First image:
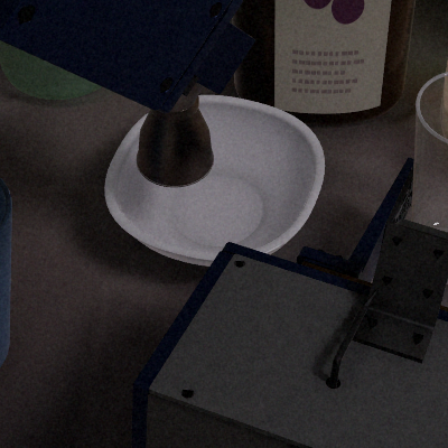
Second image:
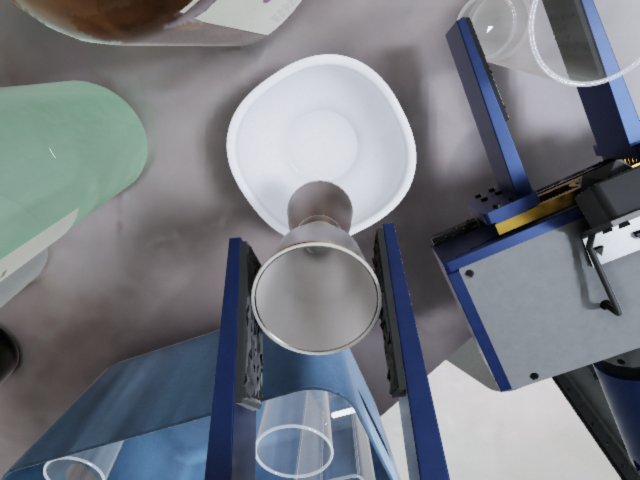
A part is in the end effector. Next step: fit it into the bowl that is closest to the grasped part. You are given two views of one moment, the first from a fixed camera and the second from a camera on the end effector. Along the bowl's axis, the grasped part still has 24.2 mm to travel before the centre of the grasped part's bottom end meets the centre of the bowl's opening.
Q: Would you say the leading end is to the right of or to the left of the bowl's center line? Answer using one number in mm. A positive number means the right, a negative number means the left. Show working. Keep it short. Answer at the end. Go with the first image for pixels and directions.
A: Leading end at [175, 159], bowl at [216, 170]
Gap along the axis ≈ 24.2 mm
Pushed straight in, it lands at [178, 193]
Its miss has a component of 39.4 px to the left
Scale that way ≈ 2.13 px/mm
Offset = 39.4 / 2.13 = 18.5 mm
So: -18.5
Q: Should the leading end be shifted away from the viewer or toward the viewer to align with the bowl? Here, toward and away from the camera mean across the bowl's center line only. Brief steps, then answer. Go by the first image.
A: The first image: leading end at [175, 159], bowl at [216, 170]
The second image: leading end at [320, 212], bowl at [321, 159]
Let g be the gap along the axis, d the offset away from the first image's camera, and s the offset to the right in the first image
s ≈ -18.5 mm
In the first image it looks 6.2 mm out along the axis: 0.66 g + 0.75 d + 0.02 s = 6.2
In the second image it looks 0.3 mm across the axis (right is positive): -0.84 d + 0.54 s = 0.3
Solving: g = 23.9 mm, d = -12.3 mm
So: Away
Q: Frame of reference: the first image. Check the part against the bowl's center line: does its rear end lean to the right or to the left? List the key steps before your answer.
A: Leading end at [175, 159]
30 mm back along its center line: [174, 112]
If it were straight, that would be at [171, 113]
The difference has a component of 3.3 px to the right
At about 2.32 px/mm, that's 3.3 / 2.32 = 1.4 mm
Its rear end leans asin(1.4 / 30) = 3° that way, so its leading end points to the left
So: Right
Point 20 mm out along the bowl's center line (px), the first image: [214, 142]
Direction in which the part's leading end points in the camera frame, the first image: [-0.08, 0.72, 0.69]
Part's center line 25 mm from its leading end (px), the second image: [320, 230]
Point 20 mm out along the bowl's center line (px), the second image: [321, 169]
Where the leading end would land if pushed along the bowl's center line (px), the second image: [320, 196]
